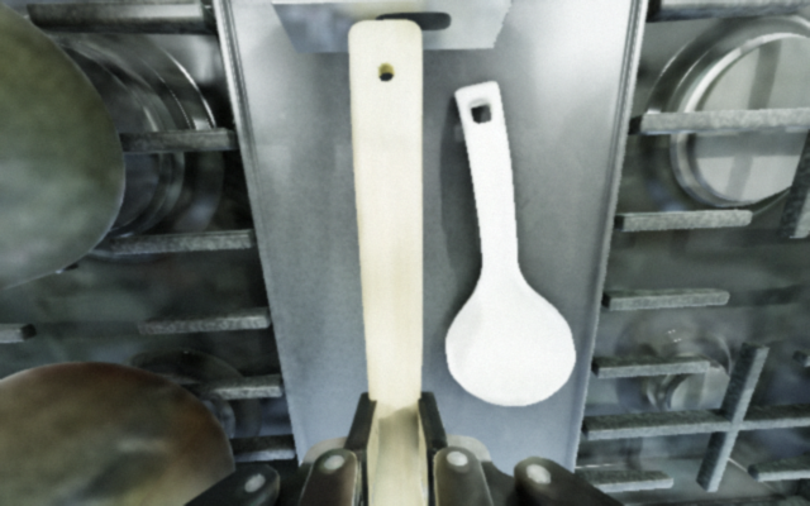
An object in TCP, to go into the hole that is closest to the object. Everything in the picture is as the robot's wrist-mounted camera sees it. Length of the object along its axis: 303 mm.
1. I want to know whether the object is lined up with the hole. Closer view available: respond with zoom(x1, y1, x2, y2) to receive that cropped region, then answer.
zoom(200, 0, 550, 350)
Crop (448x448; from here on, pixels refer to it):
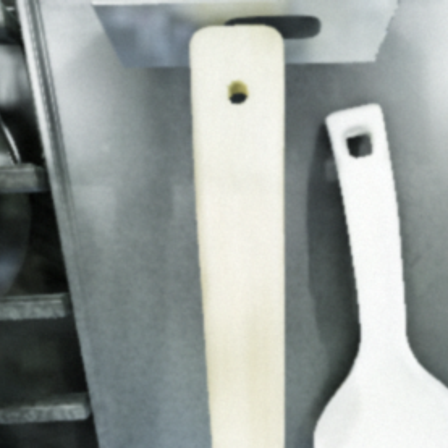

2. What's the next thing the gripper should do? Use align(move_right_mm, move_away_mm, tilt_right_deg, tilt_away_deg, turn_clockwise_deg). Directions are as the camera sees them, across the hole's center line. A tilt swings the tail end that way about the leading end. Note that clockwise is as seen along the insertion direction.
align(10.2, 1.2, 0, -6, 0)

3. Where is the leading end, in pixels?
(236, 32)

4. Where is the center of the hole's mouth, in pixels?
(272, 28)

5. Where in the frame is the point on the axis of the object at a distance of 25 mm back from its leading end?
(239, 124)

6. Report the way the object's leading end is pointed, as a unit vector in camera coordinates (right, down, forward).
[-0.03, -1.00, -0.06]

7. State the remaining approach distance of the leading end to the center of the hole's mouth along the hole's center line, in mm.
2 mm

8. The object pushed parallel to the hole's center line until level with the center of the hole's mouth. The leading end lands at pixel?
(236, 26)

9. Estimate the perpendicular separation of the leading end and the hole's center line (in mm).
10
